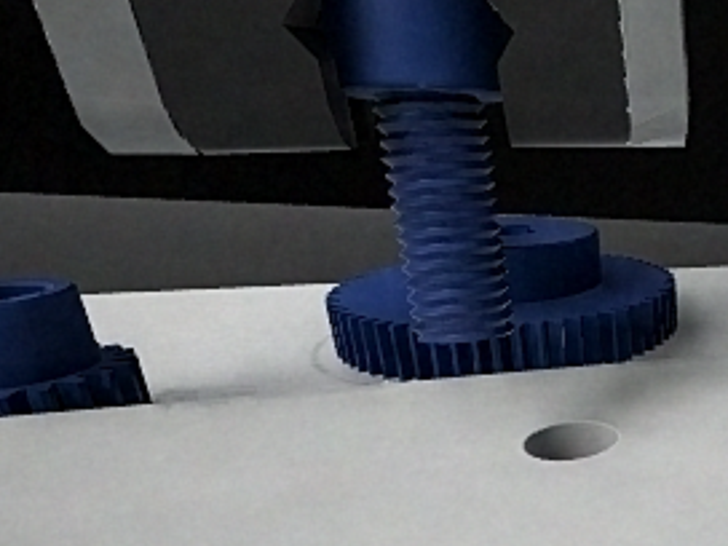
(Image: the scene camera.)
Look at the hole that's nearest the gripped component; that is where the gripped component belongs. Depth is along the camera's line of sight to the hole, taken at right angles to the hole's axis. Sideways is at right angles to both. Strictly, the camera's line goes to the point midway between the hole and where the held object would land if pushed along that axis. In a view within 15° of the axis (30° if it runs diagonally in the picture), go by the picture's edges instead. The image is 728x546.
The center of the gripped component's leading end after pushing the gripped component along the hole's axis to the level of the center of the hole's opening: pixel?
(485, 459)

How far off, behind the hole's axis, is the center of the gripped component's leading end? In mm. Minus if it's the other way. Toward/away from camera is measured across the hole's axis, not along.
-2

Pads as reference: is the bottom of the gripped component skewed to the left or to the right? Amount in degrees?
1° left

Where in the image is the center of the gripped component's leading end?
(466, 334)

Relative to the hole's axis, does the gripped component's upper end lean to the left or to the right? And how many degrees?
1° left

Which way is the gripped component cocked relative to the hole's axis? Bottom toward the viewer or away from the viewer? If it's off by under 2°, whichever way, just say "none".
Toward

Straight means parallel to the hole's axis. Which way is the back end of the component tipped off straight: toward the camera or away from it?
The back end is tipped away from the camera.

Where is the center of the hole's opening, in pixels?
(571, 439)

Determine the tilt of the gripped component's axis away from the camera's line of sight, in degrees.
81

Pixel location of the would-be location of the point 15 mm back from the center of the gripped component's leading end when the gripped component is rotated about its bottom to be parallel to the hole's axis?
(439, 163)

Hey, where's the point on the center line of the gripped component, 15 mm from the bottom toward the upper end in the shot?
(439, 162)

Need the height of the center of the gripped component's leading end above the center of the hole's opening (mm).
13

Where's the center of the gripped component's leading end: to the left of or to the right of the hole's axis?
Left

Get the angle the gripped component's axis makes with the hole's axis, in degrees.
7
